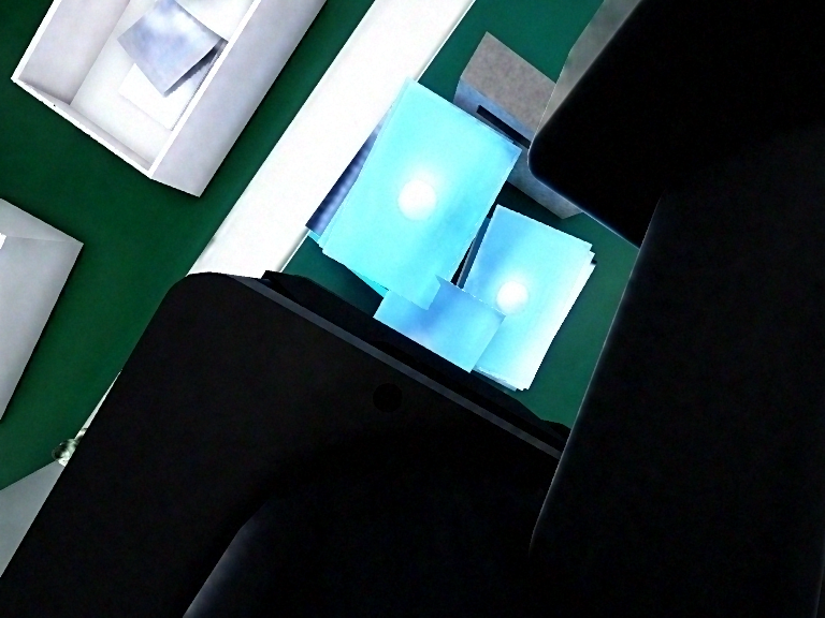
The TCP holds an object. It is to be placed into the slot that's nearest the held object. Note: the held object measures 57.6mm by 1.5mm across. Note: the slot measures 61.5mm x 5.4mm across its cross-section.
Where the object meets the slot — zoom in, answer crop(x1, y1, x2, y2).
crop(220, 0, 640, 420)
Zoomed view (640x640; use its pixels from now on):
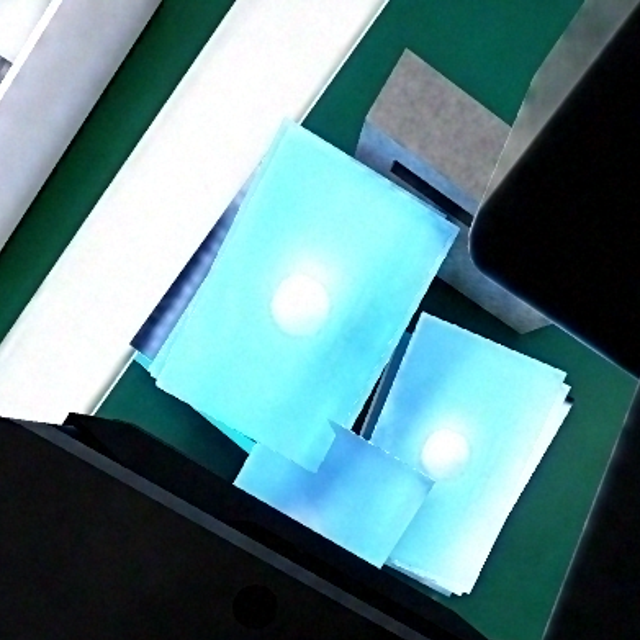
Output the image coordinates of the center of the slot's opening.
(474, 224)
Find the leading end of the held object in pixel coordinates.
(361, 437)
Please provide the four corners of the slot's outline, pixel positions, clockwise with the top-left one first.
(394, 158), (559, 277), (547, 283), (388, 170)
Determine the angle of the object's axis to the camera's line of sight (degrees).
88 degrees
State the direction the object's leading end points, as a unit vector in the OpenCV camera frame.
[0.50, -0.86, -0.12]
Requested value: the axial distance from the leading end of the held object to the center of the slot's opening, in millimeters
72.8 mm
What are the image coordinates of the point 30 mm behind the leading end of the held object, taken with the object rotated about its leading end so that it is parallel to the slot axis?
(313, 514)
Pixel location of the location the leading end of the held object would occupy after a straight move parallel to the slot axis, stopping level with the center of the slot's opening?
(488, 236)
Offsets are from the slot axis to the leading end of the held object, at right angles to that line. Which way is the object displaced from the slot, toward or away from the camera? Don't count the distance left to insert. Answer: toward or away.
away
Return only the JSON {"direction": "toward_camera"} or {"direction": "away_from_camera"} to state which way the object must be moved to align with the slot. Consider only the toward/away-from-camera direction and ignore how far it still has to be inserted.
{"direction": "toward_camera"}
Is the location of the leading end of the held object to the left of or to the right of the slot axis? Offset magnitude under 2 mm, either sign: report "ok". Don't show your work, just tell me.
right
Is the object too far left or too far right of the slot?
right
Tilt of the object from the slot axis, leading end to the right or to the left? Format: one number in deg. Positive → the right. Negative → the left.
-1
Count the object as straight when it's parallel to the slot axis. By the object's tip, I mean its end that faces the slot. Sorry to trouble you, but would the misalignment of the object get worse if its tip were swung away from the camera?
No
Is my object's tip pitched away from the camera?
No.
